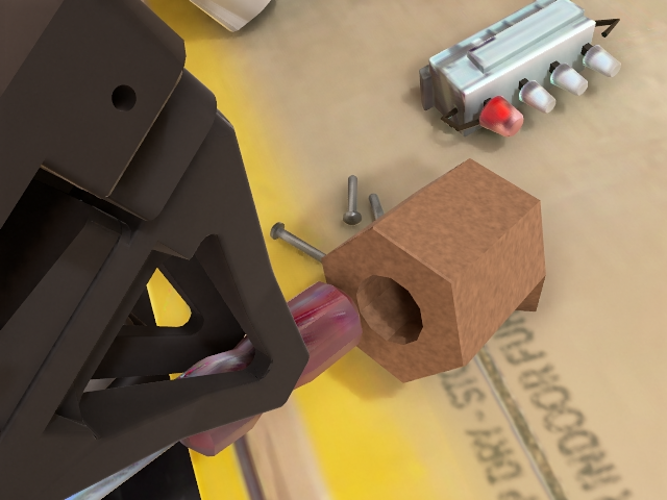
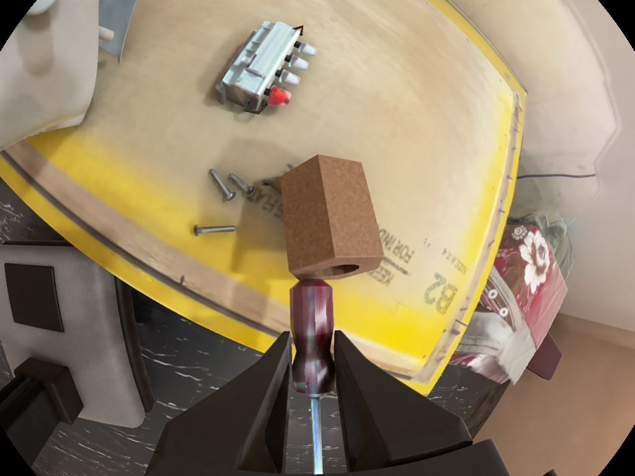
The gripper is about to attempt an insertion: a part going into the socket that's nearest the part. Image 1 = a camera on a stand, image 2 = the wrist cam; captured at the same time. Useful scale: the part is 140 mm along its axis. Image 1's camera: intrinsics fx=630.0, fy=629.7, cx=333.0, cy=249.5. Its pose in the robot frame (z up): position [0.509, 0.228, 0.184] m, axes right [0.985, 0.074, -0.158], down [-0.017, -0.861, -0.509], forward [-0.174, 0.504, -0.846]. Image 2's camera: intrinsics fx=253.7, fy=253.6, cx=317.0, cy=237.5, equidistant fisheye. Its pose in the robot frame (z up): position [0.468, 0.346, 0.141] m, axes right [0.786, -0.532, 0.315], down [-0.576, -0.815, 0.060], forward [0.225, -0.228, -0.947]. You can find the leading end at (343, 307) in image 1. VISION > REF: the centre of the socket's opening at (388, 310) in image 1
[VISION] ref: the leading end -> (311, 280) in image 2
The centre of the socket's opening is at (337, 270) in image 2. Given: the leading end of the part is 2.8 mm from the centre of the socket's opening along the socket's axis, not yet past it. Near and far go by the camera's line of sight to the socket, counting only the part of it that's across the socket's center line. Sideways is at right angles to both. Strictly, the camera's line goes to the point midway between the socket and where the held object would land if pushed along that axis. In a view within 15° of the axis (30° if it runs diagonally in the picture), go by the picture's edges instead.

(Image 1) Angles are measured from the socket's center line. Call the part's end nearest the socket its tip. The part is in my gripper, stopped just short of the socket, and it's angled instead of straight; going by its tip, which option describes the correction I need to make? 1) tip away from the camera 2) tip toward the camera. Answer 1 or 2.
1

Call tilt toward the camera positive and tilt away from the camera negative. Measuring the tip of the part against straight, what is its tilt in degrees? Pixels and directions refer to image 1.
+6°

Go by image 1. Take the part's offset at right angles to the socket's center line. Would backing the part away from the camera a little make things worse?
Yes

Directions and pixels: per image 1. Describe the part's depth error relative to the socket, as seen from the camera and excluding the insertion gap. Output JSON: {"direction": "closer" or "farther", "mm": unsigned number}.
{"direction": "farther", "mm": 10.6}
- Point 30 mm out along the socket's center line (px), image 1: (317, 373)
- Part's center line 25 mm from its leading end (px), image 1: (277, 356)
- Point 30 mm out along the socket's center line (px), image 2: (347, 332)
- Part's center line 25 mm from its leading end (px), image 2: (312, 332)
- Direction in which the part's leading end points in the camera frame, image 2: [-0.03, -0.95, 0.31]
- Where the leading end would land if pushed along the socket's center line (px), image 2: (310, 275)
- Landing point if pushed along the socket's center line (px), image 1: (349, 302)

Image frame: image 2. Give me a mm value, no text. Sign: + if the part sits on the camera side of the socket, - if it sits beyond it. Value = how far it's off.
-1.2

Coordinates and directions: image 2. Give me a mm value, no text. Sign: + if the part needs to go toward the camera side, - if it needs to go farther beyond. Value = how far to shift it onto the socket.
1.2

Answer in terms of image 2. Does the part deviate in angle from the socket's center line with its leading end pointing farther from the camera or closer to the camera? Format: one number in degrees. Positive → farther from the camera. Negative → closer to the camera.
-2

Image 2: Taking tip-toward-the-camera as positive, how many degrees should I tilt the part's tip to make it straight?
-2 degrees
